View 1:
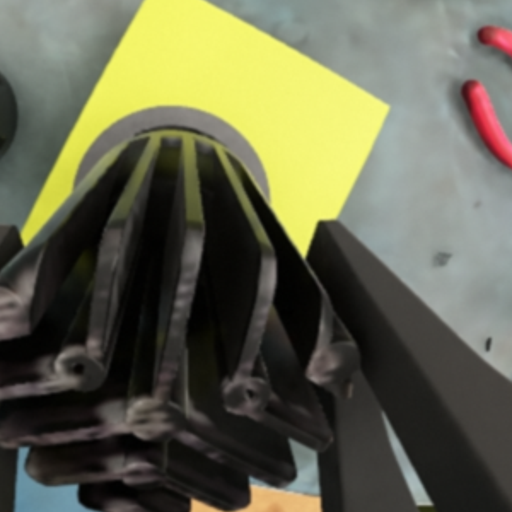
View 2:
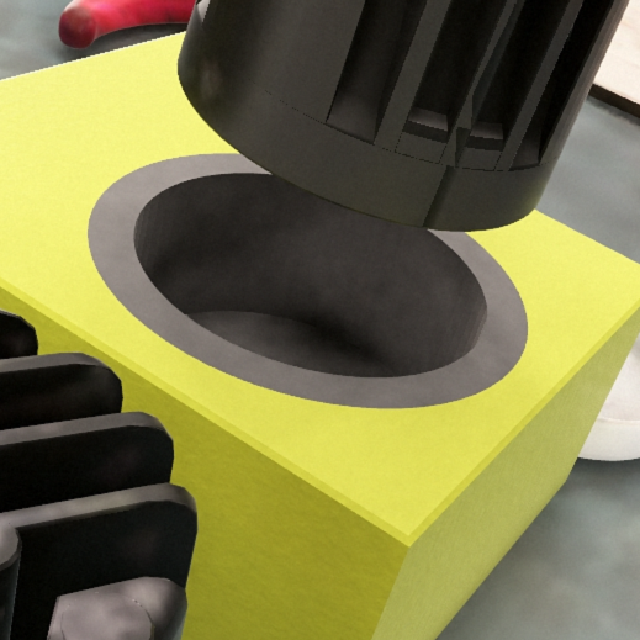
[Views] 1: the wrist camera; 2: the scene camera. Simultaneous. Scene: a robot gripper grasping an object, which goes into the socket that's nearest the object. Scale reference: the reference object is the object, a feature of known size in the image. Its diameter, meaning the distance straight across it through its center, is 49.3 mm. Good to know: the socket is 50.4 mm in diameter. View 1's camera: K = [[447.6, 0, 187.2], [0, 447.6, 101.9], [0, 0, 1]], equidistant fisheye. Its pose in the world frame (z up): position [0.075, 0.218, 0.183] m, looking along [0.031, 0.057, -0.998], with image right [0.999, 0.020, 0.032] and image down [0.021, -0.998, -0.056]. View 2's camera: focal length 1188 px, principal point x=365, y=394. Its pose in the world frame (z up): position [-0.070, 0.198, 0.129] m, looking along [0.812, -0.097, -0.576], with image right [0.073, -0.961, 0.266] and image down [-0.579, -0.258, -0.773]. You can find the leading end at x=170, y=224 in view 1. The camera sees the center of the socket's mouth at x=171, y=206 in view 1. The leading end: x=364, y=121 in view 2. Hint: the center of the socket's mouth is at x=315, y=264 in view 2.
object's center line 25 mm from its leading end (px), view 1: x=167, y=258
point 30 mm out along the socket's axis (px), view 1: x=170, y=227
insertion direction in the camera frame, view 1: [-0.03, 0.06, 1.00]
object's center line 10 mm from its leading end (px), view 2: x=391, y=50
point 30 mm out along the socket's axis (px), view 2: x=373, y=64
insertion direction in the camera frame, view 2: [-0.27, 0.77, 0.58]
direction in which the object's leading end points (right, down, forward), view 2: [-0.33, 0.74, 0.58]
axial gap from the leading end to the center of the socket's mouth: 22 mm
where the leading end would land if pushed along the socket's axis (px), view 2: x=321, y=266
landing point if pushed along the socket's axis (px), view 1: x=170, y=209
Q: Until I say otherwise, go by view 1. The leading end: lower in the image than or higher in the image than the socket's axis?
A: lower
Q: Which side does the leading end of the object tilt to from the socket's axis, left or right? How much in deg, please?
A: 0.9 degrees right
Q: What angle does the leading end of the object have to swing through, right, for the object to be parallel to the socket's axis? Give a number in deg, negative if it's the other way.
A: -0.9
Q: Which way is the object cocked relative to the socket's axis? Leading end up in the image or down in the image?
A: up
